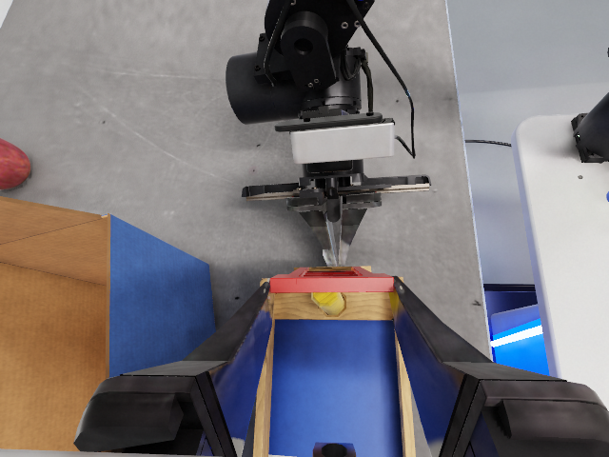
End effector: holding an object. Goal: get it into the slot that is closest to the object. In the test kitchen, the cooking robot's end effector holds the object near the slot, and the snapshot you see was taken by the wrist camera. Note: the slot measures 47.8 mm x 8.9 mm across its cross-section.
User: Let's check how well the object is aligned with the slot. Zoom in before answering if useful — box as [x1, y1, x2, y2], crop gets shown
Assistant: [230, 170, 380, 320]
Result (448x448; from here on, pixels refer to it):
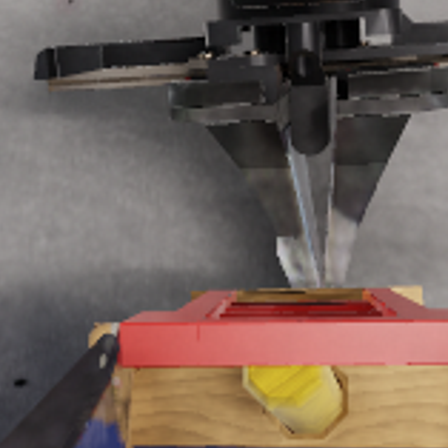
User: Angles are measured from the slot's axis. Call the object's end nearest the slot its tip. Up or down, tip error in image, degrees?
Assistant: Up 15.5°
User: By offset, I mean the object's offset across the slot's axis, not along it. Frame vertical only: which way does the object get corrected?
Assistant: Toward the bottom
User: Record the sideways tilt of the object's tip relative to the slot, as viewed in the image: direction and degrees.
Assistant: Left, 5.2°
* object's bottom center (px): [299, 301]
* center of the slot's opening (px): [304, 314]
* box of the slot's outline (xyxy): [211, 294, 399, 334]
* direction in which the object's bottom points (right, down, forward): [0.07, 0.06, 1.00]
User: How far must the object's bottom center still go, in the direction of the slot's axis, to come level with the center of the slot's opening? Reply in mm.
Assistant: Unclear when looking along the axis: roughly 0 to 27 mm. A look from the side would help.
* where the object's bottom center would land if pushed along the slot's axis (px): [302, 308]
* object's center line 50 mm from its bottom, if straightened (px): [276, 253]
